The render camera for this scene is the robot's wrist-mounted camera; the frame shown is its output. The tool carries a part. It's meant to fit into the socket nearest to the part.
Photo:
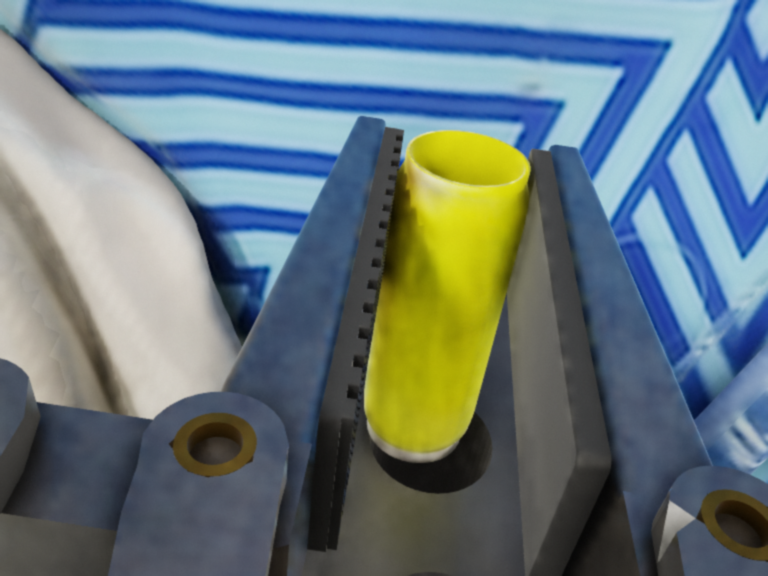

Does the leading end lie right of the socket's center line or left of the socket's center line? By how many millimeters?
3.8 mm left
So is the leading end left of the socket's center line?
Yes
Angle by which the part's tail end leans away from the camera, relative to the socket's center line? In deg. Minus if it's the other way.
4
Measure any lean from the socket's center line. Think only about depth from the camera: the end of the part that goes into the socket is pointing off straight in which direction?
Toward the camera
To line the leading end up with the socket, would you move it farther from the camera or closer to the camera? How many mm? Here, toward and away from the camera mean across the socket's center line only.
1.7 mm closer
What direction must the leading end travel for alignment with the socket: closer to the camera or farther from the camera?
Closer
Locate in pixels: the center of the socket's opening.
(431, 439)
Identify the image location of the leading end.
(413, 425)
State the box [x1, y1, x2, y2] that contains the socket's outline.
[369, 392, 492, 493]
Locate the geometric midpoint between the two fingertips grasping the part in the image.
(456, 198)
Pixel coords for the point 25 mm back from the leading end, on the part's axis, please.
(434, 326)
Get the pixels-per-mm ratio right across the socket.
5.3
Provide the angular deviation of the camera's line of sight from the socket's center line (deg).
38
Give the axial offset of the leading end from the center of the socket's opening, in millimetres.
0.8
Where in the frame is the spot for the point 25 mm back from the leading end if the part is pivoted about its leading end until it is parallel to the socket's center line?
(432, 333)
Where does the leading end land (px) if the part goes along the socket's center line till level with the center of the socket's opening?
(413, 428)
